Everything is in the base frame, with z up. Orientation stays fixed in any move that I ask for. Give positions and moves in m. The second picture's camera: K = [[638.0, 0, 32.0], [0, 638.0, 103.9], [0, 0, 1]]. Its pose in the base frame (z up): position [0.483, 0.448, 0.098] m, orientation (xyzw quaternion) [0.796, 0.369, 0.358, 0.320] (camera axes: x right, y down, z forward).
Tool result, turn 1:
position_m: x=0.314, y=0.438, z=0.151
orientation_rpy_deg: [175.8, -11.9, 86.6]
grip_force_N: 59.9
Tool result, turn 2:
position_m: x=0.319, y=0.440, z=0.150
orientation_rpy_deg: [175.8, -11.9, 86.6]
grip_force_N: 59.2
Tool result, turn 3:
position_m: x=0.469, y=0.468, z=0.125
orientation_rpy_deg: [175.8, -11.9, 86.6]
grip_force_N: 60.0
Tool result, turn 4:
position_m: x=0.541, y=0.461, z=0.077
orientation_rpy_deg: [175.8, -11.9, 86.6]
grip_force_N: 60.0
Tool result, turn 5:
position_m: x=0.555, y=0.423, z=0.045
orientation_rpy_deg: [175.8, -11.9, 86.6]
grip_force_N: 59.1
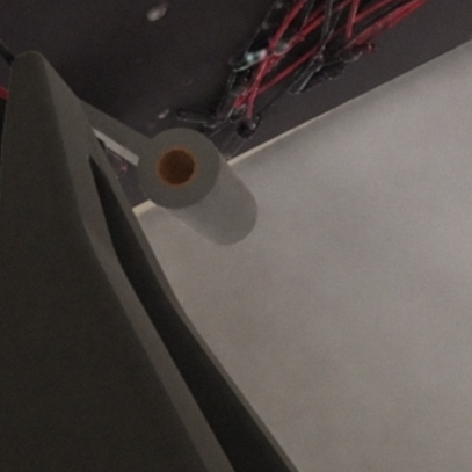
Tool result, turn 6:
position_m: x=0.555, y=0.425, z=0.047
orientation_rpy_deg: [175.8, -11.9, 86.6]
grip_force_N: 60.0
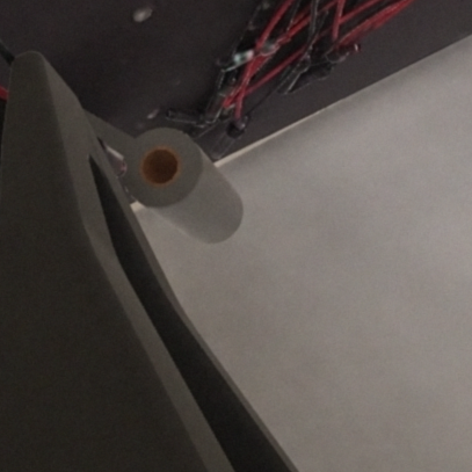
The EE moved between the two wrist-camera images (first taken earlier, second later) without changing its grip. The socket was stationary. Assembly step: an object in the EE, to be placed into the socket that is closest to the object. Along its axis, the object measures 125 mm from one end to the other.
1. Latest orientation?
[175.8, -11.9, 86.6]
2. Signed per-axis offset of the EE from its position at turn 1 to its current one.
x=0.241, y=-0.013, z=-0.104
